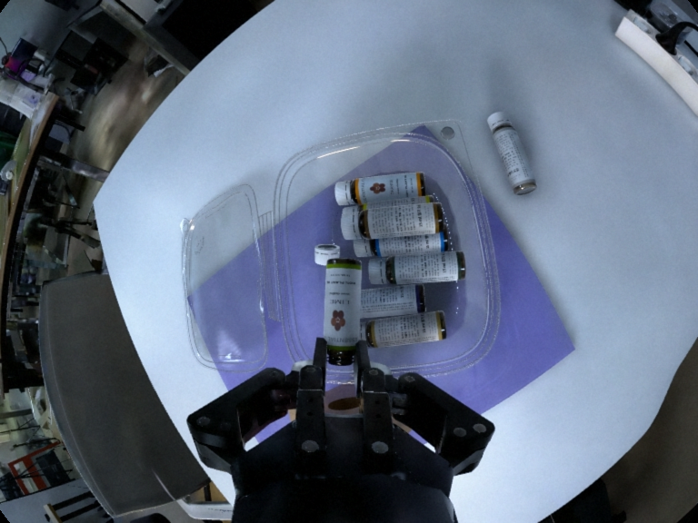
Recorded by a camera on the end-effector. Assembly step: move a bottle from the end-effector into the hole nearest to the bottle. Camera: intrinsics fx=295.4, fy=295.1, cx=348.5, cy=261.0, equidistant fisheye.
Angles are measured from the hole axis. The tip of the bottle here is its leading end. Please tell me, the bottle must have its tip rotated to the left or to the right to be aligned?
To the right.
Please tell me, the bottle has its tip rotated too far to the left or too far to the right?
Too far to the left.
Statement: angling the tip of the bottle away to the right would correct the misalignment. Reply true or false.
true
